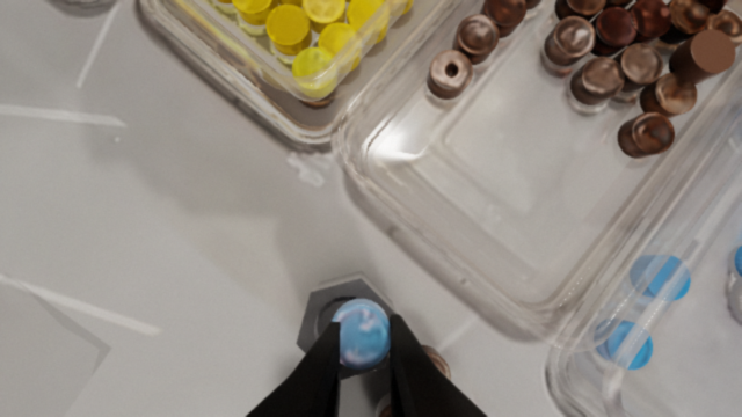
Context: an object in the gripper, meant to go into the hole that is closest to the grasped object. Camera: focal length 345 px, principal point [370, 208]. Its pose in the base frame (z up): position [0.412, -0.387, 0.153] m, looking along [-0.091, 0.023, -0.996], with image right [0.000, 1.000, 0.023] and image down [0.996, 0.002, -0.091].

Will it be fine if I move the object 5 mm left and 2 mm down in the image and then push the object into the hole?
Yes. It's already straight, so go ahead.
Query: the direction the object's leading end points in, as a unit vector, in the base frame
[0.01, 0.01, -1.00]
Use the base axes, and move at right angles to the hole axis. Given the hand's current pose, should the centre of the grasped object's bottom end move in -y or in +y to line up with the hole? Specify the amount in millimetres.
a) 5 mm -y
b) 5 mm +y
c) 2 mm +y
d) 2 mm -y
a
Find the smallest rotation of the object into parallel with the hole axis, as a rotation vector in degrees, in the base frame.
[-1, 0, 0]
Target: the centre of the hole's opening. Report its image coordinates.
[347, 329]
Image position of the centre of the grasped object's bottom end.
[360, 327]
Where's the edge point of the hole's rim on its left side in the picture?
[314, 329]
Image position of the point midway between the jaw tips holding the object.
[365, 332]
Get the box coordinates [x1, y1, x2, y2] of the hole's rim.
[314, 296, 380, 363]
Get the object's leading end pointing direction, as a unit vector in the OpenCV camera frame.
[-0.01, 0.10, 1.00]
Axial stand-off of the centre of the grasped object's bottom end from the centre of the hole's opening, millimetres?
Can't tell exactly from nearly end-on: roughly 0 to 12 mm. A side view would settle it.
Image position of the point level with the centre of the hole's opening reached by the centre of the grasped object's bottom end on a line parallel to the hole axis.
[360, 323]
